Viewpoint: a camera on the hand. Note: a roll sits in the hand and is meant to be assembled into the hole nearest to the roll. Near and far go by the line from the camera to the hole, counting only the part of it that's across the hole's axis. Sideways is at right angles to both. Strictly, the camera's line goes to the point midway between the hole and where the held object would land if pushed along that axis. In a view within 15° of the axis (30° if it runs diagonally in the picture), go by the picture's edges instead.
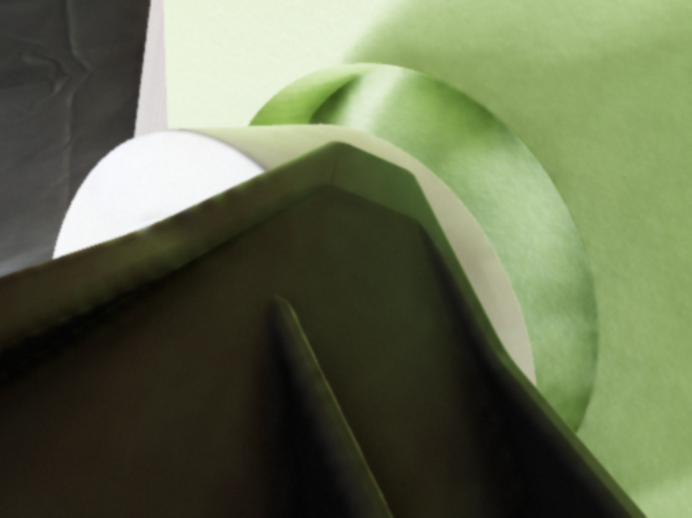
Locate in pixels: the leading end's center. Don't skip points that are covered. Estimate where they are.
[323, 346]
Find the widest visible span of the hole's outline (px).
470 px
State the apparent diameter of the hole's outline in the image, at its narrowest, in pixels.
357 px
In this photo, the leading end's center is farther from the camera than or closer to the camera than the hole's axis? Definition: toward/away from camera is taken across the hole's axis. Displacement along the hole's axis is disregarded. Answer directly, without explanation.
Farther
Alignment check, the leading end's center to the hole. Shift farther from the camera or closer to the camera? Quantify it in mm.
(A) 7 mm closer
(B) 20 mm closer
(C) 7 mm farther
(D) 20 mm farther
A
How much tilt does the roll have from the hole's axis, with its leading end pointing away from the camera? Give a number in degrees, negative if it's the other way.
0
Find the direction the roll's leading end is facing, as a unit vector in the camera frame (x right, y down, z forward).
[0.75, -0.02, 0.66]
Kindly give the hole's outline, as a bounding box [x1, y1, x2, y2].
[215, 63, 598, 513]
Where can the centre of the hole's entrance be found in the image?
[368, 285]
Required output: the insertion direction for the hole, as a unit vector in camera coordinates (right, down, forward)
[0.72, -0.09, 0.69]
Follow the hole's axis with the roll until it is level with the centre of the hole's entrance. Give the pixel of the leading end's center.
[353, 333]
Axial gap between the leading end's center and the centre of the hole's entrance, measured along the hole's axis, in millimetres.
7 mm
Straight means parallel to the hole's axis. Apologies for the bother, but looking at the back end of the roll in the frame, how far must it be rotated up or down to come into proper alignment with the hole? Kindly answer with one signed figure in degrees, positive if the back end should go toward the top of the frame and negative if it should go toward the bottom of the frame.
-4°
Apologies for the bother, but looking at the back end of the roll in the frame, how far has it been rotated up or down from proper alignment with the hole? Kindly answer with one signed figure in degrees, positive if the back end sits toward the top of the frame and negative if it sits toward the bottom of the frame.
+4°
